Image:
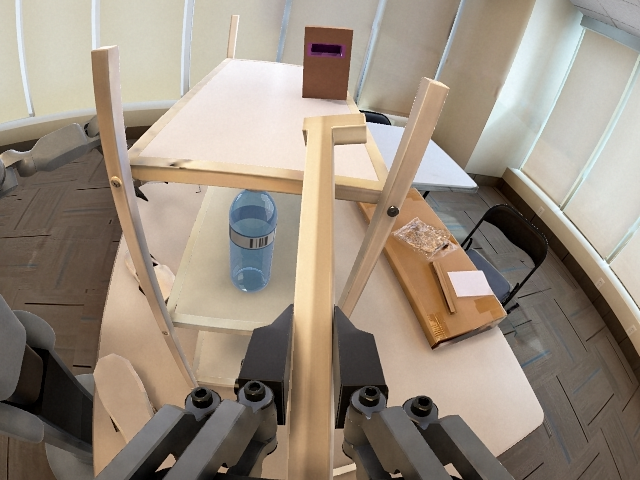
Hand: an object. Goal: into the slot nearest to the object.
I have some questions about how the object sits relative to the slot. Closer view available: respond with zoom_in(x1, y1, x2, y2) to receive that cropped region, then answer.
zoom_in(120, 0, 470, 350)
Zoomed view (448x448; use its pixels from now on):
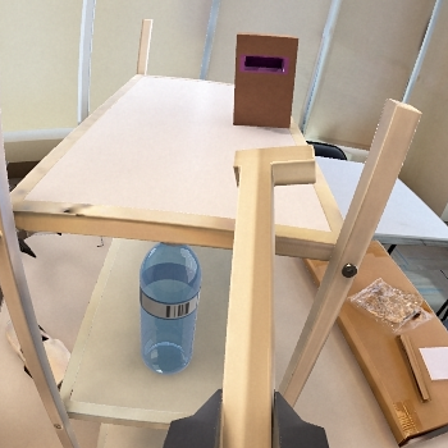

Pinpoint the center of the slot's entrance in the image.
[264, 64]

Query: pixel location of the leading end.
[275, 157]

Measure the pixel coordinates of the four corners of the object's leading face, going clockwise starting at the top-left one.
[234, 149], [313, 143], [313, 167], [239, 172]

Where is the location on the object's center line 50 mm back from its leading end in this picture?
[276, 219]

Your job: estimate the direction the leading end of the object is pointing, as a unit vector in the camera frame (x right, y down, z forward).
[0.02, -0.83, 0.55]

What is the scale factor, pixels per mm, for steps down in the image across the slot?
0.9

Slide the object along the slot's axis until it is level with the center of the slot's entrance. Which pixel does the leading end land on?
[265, 81]

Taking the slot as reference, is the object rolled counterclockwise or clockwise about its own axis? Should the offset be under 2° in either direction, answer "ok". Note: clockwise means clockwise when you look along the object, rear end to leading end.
counterclockwise

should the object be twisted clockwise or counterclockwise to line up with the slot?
clockwise

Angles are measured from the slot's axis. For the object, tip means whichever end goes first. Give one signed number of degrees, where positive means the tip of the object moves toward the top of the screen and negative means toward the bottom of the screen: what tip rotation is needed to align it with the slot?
-13

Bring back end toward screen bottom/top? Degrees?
Toward screen top, 13°

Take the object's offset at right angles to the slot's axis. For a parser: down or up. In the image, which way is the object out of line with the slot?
down

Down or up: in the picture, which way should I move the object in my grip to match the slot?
up

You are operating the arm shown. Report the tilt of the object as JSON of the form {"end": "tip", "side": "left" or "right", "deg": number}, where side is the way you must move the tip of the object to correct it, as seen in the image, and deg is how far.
{"end": "tip", "side": "left", "deg": 2}

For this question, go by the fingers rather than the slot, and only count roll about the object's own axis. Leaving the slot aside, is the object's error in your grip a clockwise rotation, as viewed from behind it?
No
